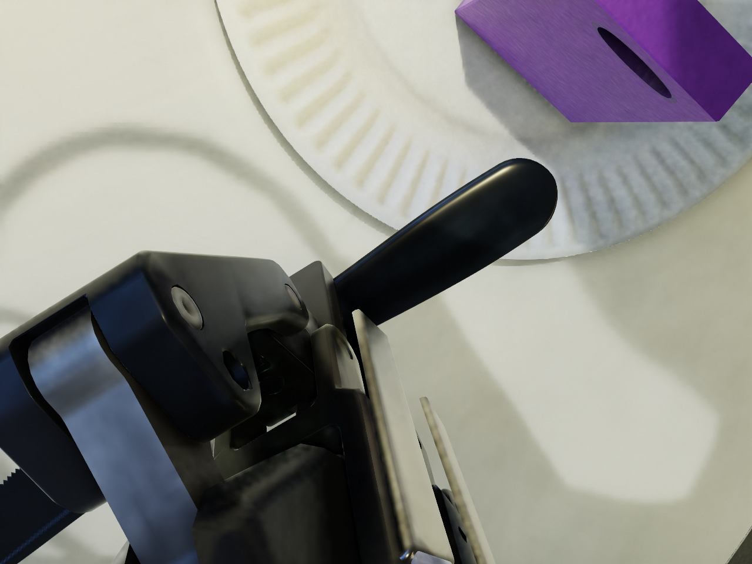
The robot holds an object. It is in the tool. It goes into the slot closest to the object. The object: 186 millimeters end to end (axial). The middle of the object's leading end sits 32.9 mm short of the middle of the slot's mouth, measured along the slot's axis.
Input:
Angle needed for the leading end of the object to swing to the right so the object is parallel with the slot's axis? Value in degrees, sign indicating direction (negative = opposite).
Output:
-17
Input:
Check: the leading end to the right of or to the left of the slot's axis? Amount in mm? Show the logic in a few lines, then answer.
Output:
Leading end at (552, 176), slot at (634, 63)
Gap along the axis ≈ 32.9 mm
Pushed straight in, it lands at (641, 69)
Its miss has a component of 8.9 px to the right
Scale that way ≈ 4.2 px/mm
Offset = 8.9 / 4.2 = 2.1 mm
Answer: 2.1 mm right
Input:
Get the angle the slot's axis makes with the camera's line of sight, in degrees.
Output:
70
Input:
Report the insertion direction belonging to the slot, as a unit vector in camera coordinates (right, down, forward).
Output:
[0.64, -0.77, -0.06]
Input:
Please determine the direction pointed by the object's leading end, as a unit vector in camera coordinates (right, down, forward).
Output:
[0.84, -0.54, -0.05]
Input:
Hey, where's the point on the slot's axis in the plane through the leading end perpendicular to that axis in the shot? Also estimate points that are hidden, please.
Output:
(545, 170)
